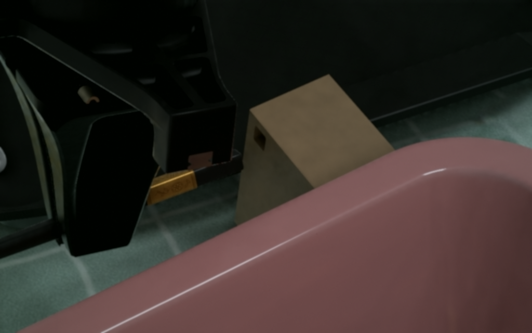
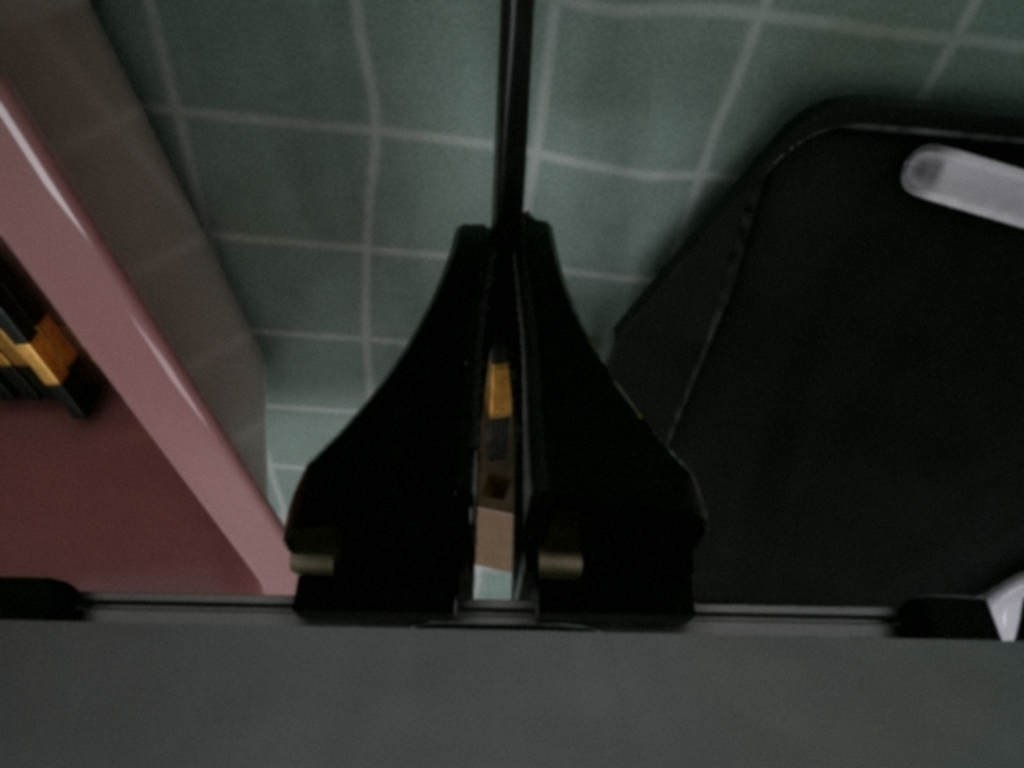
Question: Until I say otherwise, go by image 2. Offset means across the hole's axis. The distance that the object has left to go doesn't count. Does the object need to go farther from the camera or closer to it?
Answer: Closer to the camera, by 5 mm.
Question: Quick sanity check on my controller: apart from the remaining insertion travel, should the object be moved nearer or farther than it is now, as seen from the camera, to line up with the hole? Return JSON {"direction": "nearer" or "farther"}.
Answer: {"direction": "nearer"}
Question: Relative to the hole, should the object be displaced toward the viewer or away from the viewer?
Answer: Toward the viewer
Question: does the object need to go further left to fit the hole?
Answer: yes
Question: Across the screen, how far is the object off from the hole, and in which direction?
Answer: 1 mm to the right
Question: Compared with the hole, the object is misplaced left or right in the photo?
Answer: Right
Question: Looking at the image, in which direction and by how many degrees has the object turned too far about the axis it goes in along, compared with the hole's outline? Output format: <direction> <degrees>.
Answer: counterclockwise 29
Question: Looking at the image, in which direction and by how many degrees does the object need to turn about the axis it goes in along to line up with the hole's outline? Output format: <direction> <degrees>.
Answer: clockwise 29
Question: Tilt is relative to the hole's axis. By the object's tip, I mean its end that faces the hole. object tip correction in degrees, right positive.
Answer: 7
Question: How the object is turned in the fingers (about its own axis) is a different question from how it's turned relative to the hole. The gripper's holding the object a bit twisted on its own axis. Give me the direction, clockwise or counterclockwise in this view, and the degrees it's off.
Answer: Counterclockwise, 14°
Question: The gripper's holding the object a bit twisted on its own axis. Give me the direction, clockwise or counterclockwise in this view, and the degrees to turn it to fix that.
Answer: Clockwise, 14°
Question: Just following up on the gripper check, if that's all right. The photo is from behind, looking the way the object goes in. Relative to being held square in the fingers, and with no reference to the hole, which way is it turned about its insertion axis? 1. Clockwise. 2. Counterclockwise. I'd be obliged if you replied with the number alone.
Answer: 2
